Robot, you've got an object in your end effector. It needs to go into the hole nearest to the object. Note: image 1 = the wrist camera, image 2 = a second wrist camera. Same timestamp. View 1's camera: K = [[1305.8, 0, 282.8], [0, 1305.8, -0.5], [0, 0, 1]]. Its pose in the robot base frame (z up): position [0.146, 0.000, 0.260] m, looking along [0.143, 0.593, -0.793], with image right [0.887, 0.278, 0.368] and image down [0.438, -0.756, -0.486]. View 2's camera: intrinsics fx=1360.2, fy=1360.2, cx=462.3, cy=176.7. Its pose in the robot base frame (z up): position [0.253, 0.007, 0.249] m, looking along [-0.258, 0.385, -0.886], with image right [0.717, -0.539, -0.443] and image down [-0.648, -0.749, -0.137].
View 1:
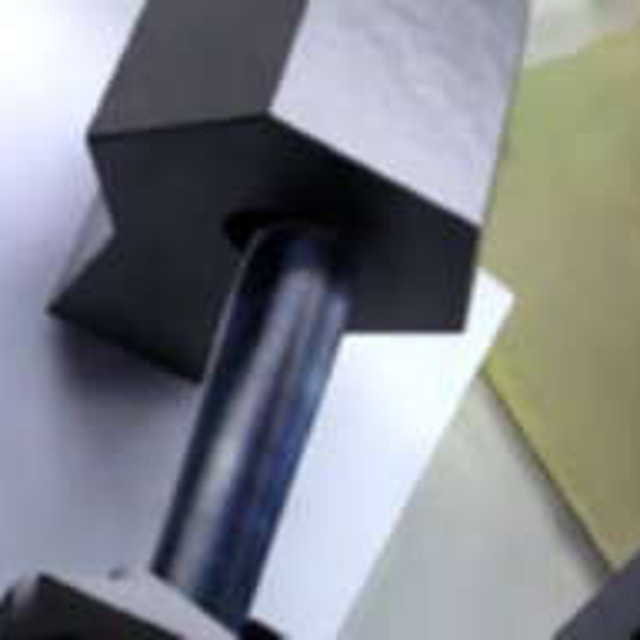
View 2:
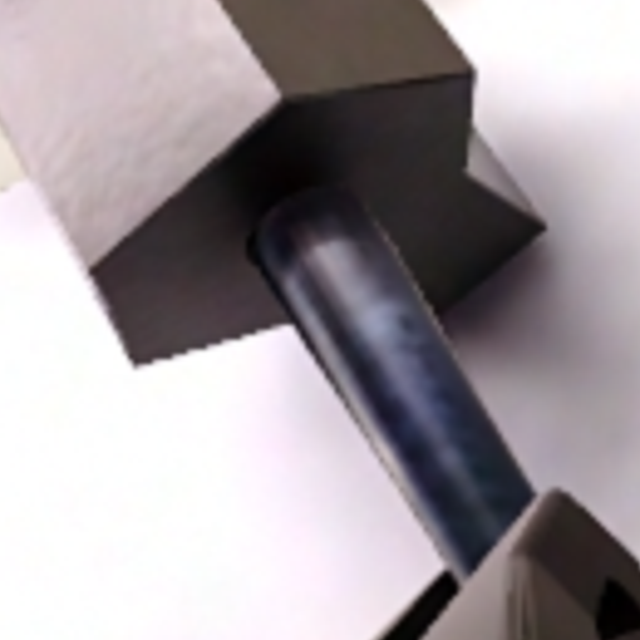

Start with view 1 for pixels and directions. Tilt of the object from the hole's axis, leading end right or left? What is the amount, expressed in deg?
Right, 1 deg
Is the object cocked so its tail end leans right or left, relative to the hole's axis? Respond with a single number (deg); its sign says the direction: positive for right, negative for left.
-1
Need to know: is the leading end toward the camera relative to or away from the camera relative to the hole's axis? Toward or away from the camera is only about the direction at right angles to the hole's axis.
Toward
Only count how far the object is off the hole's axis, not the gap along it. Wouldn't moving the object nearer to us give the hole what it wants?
No
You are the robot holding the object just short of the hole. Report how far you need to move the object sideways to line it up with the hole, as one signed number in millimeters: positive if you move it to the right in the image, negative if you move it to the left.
-4 mm
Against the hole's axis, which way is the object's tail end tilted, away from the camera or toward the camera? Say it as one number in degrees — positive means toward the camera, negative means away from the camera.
0
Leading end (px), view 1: (309, 245)
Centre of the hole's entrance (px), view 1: (280, 241)
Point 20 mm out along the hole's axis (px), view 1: (237, 373)
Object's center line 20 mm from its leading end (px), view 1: (265, 380)
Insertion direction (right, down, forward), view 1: [0.28, -0.76, 0.59]
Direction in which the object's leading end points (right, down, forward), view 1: [0.29, -0.75, 0.60]
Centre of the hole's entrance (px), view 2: (301, 226)
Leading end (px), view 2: (299, 215)
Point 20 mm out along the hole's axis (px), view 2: (379, 347)
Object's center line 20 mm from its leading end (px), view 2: (378, 342)
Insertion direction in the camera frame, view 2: [-0.54, -0.75, 0.39]
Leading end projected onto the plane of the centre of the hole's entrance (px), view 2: (294, 208)
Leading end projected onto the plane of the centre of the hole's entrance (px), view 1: (312, 237)
